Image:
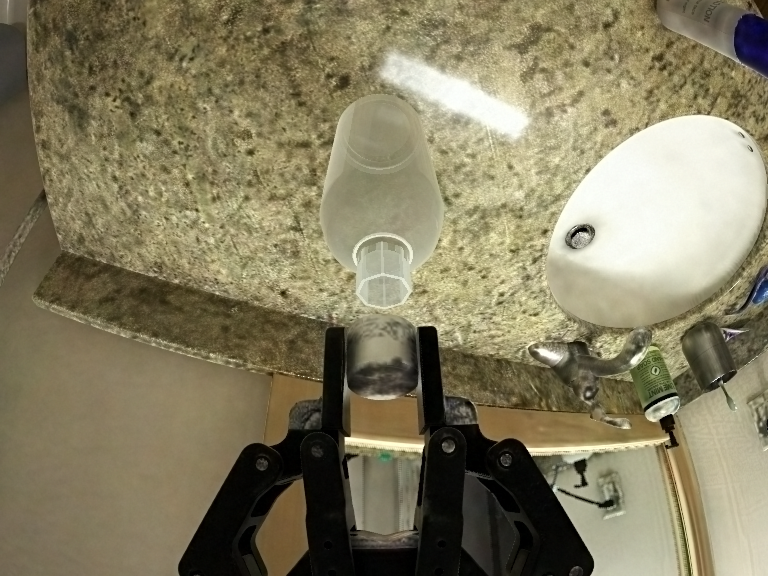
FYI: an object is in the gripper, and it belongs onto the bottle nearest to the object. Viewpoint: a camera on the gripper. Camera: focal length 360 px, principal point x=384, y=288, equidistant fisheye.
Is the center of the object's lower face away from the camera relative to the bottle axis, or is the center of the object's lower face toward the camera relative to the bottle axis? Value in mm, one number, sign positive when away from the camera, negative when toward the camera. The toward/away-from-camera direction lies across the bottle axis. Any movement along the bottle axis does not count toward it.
8.4
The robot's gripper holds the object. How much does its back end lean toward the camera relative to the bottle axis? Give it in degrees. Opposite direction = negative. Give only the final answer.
4.1
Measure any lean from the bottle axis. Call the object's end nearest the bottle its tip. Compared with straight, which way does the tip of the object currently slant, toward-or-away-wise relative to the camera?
Away from the camera
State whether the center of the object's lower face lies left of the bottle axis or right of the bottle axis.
Left
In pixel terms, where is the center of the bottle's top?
x=383, y=292
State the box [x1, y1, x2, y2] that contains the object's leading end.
[346, 313, 416, 357]
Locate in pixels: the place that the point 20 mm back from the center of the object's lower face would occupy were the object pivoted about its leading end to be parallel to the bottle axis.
x=382, y=381
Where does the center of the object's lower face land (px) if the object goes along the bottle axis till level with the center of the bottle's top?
x=381, y=305
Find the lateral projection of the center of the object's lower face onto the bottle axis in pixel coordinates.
x=384, y=324
